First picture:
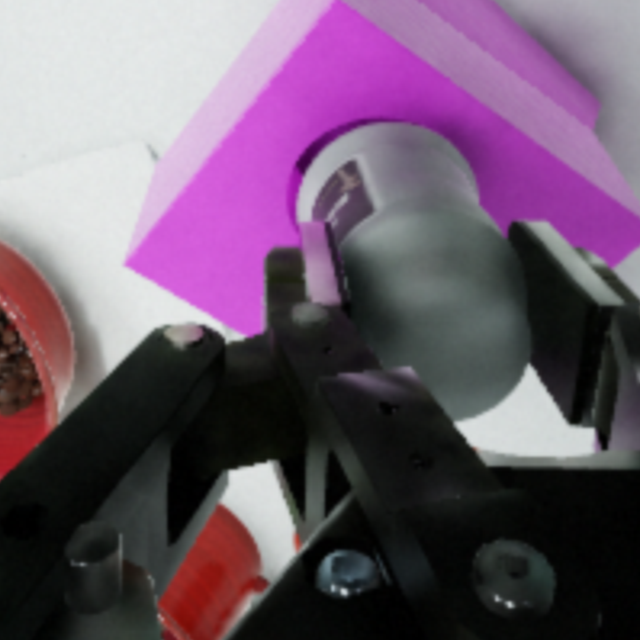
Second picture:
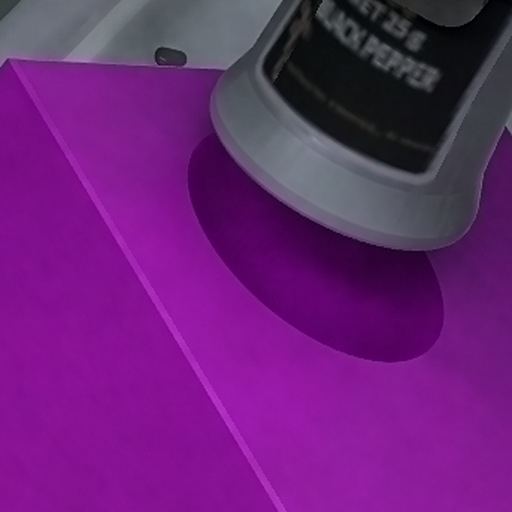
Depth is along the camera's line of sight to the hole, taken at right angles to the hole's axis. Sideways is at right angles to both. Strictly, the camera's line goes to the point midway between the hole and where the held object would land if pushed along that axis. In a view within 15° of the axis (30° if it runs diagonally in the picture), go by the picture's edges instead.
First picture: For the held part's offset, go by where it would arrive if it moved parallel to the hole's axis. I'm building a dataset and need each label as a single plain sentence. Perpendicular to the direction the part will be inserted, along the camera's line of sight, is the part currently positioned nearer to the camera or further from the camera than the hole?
It is positioned nearer to the camera.
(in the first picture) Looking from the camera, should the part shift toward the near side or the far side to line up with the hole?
Far side
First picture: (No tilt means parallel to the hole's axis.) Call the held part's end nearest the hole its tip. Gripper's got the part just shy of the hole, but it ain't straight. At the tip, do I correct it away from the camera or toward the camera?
Toward
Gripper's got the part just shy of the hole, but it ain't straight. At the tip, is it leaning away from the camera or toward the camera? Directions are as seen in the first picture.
Away
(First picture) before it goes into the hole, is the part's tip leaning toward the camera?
no
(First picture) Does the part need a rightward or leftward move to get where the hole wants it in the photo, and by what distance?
Leftward, 2.2 mm
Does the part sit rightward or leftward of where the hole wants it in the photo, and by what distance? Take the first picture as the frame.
Rightward, 2.2 mm
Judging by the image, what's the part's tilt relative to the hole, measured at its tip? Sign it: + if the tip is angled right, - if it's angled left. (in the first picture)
-5°
